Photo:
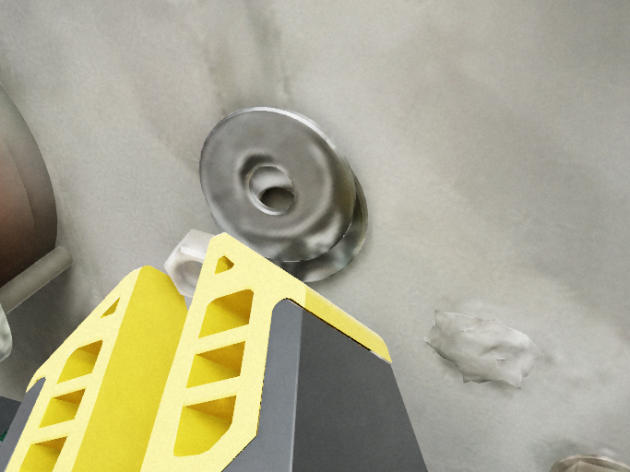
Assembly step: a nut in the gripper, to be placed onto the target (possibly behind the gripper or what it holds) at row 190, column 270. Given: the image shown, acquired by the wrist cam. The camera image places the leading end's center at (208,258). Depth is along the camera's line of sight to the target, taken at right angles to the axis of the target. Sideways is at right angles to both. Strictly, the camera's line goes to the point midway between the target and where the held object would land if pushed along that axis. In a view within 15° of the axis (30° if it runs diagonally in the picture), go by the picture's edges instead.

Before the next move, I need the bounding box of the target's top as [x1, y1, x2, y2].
[198, 108, 353, 262]
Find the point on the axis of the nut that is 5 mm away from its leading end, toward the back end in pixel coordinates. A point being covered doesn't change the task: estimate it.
(200,271)
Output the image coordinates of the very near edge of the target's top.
(324,136)
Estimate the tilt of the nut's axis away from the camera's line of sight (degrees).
45 deg
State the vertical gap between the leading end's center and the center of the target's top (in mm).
25.8 mm
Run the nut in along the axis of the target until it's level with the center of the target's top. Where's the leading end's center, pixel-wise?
(257,208)
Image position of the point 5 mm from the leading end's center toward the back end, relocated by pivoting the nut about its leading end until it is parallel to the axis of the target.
(197,269)
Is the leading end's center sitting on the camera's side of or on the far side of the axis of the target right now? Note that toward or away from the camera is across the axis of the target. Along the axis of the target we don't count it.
far side
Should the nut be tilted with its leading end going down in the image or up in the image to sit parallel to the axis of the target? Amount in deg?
down, 10 deg
